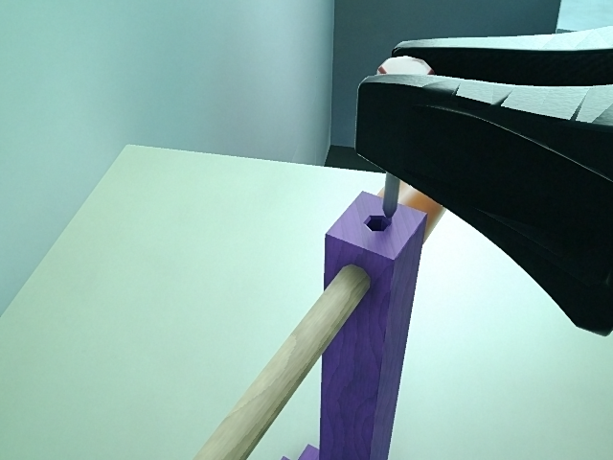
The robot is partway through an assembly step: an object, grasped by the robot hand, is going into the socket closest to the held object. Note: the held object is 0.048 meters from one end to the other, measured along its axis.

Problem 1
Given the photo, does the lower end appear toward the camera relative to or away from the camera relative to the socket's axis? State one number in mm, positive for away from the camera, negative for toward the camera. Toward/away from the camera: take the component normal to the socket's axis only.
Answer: 3.1
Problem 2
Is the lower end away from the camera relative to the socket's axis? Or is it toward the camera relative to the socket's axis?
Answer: Away
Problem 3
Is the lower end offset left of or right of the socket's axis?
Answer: Right
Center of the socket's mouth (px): (377, 223)
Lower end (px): (388, 216)
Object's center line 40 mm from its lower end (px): (403, 96)
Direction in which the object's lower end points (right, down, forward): [-0.01, 0.75, 0.66]
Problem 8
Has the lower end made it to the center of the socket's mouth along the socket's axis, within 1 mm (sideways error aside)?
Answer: Yes
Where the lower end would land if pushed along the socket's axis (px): (388, 217)
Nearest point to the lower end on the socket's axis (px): (377, 222)
